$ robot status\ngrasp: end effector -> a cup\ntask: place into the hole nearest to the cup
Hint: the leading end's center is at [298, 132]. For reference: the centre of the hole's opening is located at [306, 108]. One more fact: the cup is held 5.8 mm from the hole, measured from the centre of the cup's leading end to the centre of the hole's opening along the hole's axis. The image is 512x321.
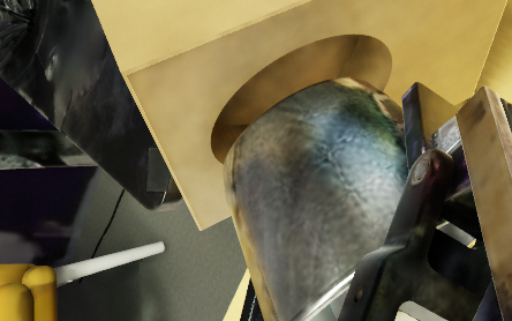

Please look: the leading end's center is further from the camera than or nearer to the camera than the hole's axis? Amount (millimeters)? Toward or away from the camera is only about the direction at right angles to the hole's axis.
further, 1.5 mm
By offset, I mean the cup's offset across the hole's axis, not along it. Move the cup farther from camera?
No
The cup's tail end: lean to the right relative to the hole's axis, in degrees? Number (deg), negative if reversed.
2.1
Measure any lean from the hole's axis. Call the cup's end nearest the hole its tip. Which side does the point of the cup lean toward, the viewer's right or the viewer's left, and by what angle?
The viewer's left, 2.1°
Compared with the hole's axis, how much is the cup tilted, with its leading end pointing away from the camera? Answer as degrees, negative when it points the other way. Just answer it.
-2.8
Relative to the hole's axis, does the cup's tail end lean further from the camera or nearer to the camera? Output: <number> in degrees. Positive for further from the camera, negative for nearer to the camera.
2.8
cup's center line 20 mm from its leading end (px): [330, 181]
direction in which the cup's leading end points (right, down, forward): [-0.51, -0.72, 0.48]
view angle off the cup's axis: 65.9 degrees
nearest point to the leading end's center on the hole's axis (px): [314, 121]
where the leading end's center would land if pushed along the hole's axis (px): [291, 119]
